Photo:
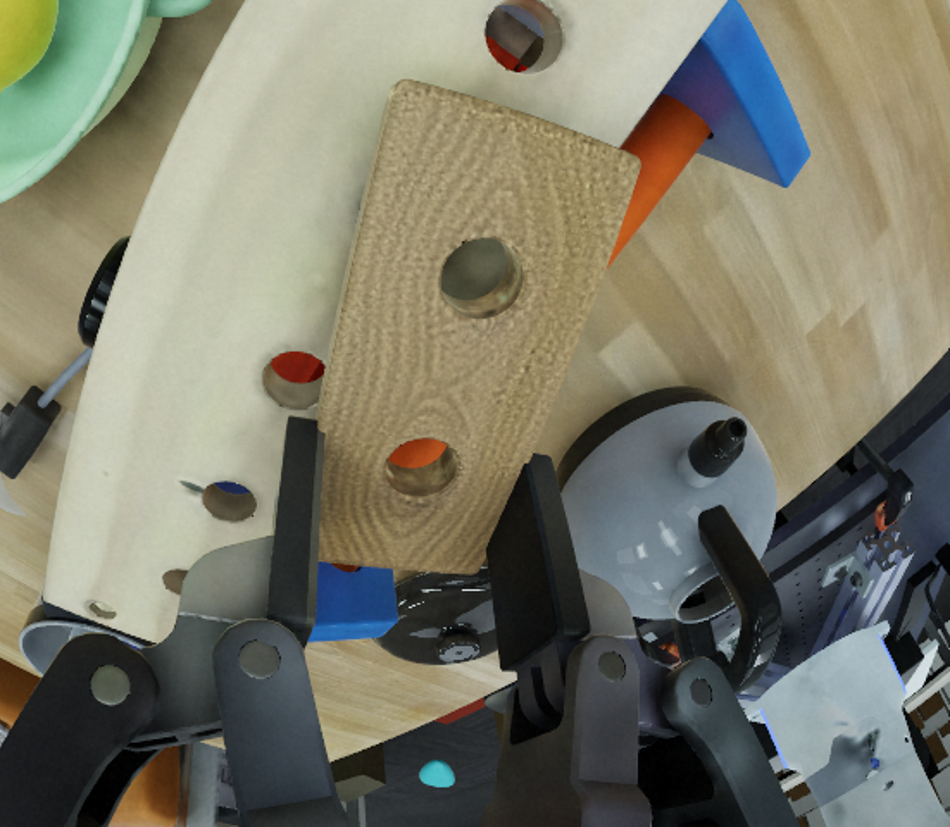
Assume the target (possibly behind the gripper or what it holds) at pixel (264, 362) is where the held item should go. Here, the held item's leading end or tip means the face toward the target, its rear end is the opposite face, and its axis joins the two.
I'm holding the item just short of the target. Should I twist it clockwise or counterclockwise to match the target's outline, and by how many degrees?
Clockwise, 17.8 degrees.
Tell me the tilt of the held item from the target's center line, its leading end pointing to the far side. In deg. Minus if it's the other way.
+4.7
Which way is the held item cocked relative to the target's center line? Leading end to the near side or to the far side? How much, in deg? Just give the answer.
4.7 degrees to the far side
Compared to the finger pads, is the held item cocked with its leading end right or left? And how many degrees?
0.1 degrees right
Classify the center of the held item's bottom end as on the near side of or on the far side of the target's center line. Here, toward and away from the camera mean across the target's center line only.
near side
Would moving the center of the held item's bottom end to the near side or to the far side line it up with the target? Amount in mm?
7 mm to the far side
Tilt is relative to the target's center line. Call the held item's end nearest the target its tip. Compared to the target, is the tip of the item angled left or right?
Left.
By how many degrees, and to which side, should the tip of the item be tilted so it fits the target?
1.6° to the right
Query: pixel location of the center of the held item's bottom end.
(440, 357)
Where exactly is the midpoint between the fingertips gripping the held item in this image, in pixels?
(411, 463)
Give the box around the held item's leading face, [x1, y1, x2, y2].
[295, 80, 615, 545]
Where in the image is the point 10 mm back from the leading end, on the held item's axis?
(450, 382)
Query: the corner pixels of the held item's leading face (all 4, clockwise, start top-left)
(390, 80), (615, 152), (468, 545), (295, 526)
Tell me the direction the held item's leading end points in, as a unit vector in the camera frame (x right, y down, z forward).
[-0.11, -0.51, 0.85]
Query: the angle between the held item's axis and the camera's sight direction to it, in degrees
26.9
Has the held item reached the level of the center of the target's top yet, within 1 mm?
no
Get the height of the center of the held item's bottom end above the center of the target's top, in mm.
11
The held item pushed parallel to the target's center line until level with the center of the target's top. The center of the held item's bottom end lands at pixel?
(432, 330)
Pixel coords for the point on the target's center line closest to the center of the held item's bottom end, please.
(256, 391)
